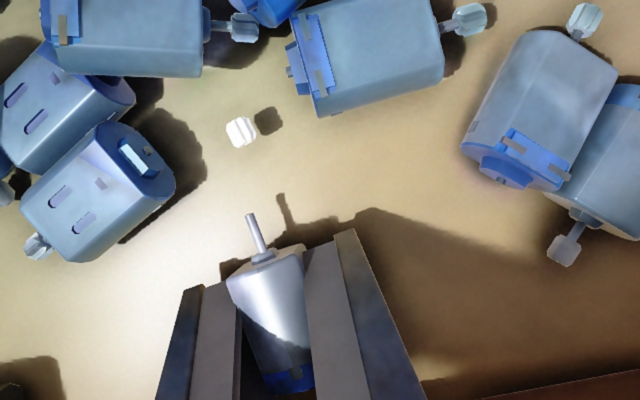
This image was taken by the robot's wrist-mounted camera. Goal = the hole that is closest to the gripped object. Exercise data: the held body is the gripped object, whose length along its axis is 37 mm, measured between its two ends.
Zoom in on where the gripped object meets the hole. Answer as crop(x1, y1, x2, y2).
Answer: crop(150, 80, 410, 340)
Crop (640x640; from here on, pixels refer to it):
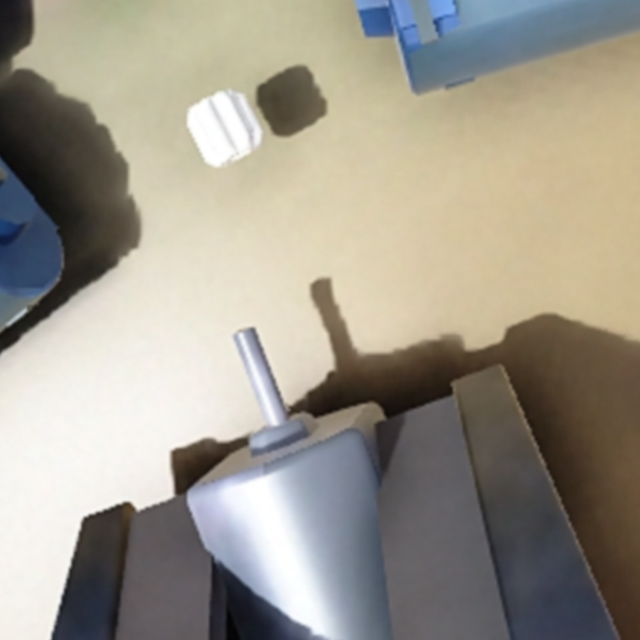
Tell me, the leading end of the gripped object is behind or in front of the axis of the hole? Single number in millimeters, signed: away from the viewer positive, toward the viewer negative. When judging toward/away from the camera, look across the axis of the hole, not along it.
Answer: -0.3
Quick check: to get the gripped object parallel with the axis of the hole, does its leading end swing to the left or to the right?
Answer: Left
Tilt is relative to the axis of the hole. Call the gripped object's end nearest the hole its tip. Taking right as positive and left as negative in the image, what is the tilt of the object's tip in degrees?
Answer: 6°
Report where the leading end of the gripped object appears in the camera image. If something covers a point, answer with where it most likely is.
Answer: (242, 328)
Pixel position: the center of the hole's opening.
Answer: (239, 155)
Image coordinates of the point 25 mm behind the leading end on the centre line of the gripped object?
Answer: (353, 615)
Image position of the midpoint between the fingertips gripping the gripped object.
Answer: (337, 547)
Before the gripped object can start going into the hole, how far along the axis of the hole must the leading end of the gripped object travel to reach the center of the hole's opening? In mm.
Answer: 12.6 mm
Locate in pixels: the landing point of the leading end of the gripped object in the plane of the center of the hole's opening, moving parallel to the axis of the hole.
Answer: (170, 189)
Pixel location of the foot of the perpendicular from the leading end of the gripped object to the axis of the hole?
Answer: (310, 293)
